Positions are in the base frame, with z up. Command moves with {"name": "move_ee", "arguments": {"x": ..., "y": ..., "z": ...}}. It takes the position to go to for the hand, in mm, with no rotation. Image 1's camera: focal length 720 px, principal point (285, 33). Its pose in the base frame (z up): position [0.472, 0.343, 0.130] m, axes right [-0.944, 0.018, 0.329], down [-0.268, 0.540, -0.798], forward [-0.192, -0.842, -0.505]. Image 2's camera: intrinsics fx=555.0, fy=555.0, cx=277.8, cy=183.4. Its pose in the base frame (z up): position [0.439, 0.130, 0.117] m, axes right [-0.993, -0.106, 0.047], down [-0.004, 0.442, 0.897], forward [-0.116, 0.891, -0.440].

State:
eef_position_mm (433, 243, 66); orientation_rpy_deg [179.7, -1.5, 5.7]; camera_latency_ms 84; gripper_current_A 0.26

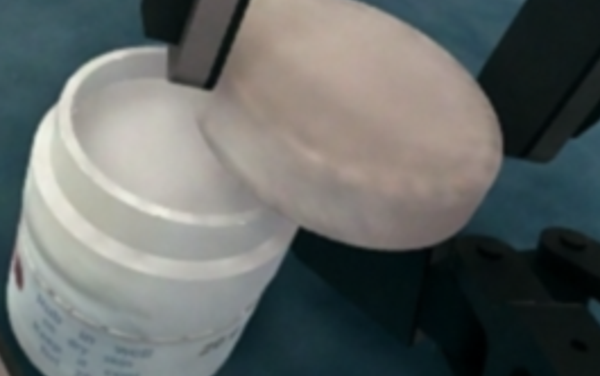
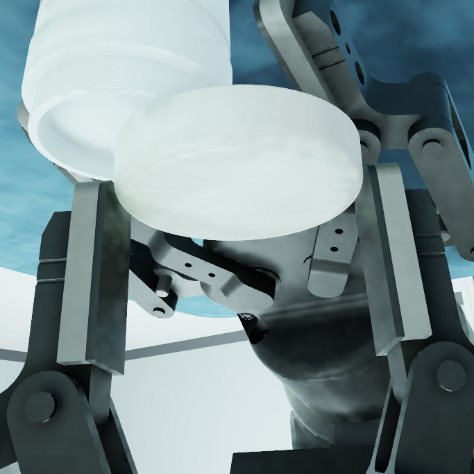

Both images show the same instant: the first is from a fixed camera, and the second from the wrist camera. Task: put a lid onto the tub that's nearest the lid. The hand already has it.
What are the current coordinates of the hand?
(433, 243, 66)
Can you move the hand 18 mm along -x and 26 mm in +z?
{"name": "move_ee", "arguments": {"x": 415, "y": 243, "z": 92}}
